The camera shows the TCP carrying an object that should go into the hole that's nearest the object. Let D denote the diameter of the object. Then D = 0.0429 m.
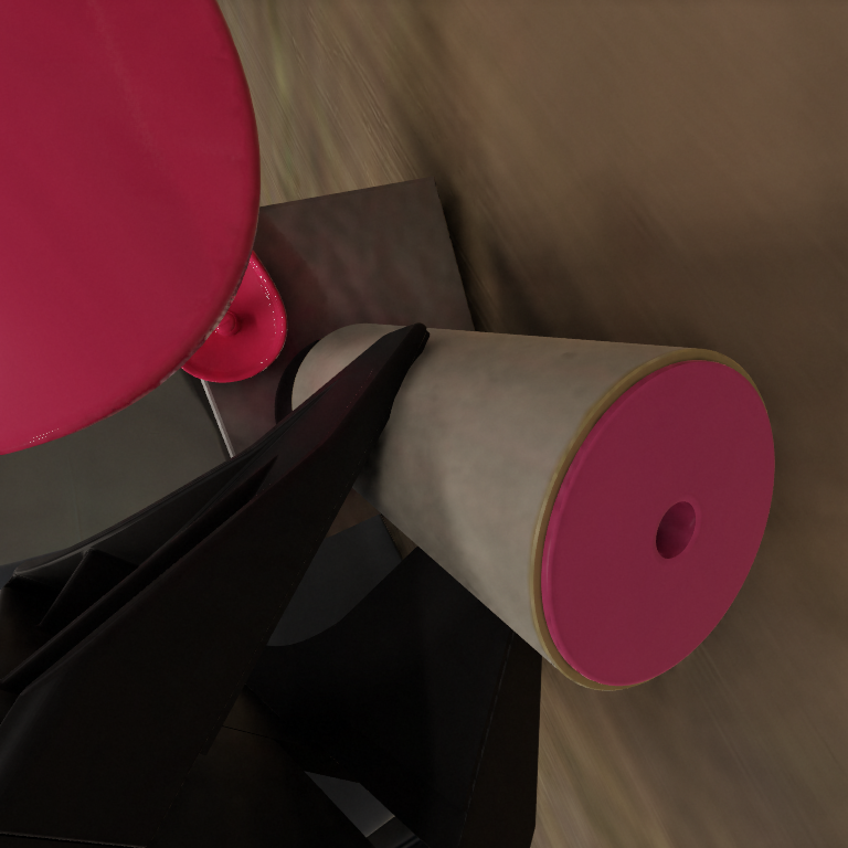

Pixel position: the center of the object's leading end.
(365, 398)
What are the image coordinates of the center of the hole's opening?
(352, 409)
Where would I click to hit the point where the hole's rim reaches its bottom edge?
(345, 483)
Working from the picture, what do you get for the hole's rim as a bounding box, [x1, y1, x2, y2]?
[274, 333, 420, 483]
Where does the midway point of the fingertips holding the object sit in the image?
(484, 401)
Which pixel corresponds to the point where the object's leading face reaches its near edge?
(291, 391)
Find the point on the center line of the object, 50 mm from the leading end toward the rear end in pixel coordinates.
(456, 437)
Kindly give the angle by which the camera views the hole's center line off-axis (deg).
17°
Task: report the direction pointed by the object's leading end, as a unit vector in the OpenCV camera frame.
[-0.47, -0.20, 0.86]
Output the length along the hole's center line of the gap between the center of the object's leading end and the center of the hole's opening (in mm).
6.4 mm
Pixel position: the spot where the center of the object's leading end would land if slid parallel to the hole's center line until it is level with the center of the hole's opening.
(358, 398)
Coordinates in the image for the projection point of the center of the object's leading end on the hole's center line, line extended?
(358, 410)
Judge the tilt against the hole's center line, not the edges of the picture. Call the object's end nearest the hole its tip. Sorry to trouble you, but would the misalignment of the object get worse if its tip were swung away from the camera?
No
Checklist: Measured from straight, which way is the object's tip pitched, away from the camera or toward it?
The tip is pitched 4° toward the camera.
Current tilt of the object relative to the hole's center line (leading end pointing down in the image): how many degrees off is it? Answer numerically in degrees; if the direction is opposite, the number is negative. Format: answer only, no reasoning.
-7
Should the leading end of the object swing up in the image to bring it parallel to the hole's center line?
no
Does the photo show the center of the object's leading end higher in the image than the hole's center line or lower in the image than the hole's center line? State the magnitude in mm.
higher, 3.5 mm
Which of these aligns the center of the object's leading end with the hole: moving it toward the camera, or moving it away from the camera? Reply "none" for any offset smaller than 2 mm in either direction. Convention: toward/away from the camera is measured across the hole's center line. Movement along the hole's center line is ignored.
none
